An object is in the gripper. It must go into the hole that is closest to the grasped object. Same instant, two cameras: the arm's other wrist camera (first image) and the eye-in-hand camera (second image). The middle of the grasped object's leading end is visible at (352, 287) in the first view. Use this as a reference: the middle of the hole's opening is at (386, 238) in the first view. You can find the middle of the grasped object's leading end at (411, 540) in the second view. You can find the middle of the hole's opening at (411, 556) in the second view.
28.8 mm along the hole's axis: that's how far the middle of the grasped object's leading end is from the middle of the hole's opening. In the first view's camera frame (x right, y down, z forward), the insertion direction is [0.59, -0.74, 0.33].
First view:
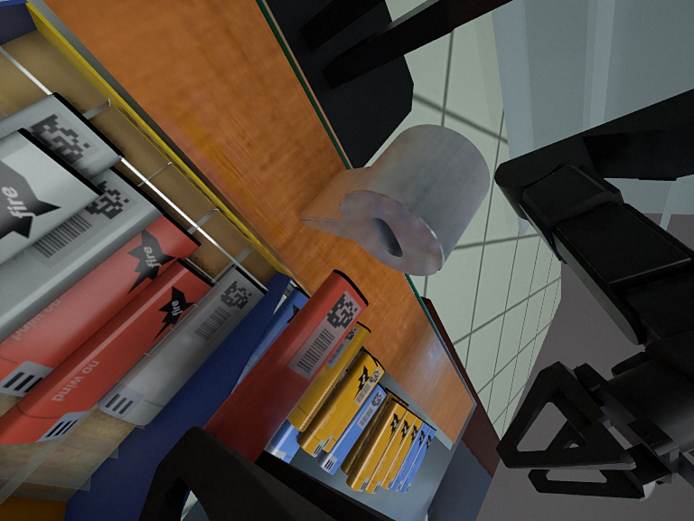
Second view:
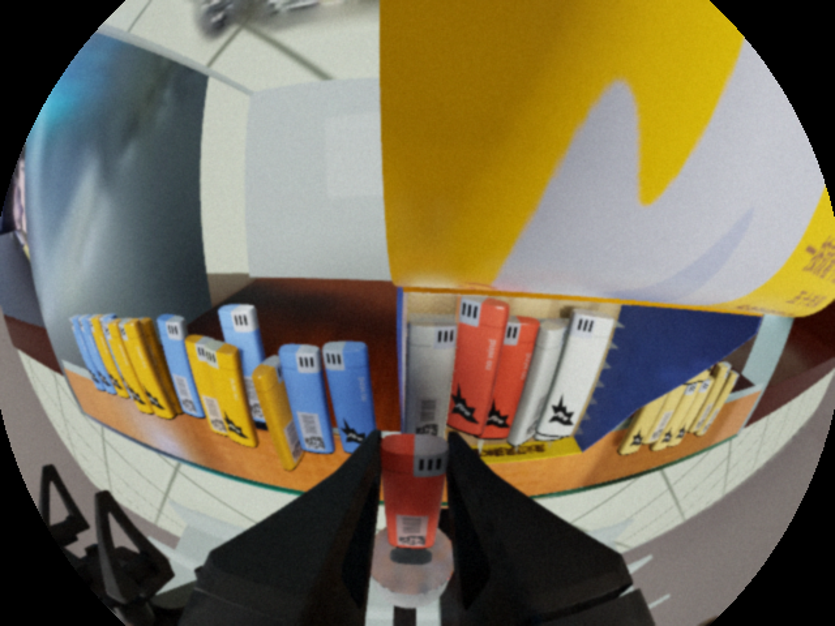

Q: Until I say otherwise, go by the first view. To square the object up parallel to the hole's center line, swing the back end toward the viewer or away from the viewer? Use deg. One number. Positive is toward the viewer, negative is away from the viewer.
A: 1
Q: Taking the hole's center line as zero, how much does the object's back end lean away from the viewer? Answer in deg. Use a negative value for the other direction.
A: 1
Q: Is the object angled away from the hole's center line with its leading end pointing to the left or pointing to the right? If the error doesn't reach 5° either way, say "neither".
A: neither
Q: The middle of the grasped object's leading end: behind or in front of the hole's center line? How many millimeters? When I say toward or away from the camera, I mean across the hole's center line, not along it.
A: 0.6 mm in front
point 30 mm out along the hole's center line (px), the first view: (348, 288)
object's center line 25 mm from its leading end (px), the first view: (314, 336)
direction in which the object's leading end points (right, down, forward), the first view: [0.60, -0.74, 0.31]
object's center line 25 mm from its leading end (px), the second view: (412, 519)
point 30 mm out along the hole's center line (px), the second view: (411, 538)
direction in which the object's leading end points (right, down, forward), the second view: [-0.03, 0.94, 0.35]
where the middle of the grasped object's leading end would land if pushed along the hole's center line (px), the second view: (410, 557)
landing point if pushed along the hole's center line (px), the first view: (388, 238)
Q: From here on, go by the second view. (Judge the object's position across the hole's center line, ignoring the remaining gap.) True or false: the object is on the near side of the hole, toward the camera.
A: True
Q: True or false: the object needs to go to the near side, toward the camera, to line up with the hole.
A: False
